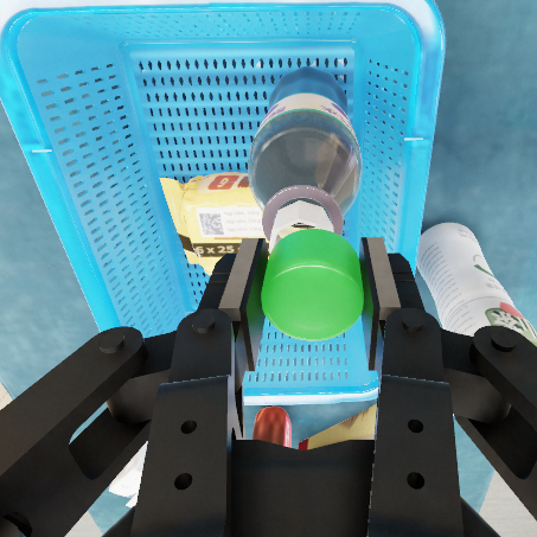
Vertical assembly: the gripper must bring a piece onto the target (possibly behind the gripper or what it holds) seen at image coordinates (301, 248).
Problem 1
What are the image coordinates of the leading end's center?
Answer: (313, 269)
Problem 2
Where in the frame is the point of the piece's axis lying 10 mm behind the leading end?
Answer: (313, 287)
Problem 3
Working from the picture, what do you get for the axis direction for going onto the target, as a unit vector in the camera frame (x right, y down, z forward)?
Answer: [-0.02, -0.57, 0.82]
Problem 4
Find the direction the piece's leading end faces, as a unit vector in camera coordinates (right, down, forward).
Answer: [0.01, -0.57, 0.82]
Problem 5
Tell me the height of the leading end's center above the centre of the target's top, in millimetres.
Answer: 22 mm
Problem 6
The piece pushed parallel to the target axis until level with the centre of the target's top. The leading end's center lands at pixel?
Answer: (313, 236)
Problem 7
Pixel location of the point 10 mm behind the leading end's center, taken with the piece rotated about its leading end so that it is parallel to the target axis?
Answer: (313, 287)
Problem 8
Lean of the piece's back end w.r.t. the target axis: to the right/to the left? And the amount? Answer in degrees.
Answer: Left, 1°
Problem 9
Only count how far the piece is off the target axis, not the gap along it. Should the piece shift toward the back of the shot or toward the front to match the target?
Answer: Toward the back
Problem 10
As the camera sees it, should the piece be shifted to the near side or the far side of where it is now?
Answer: the far side
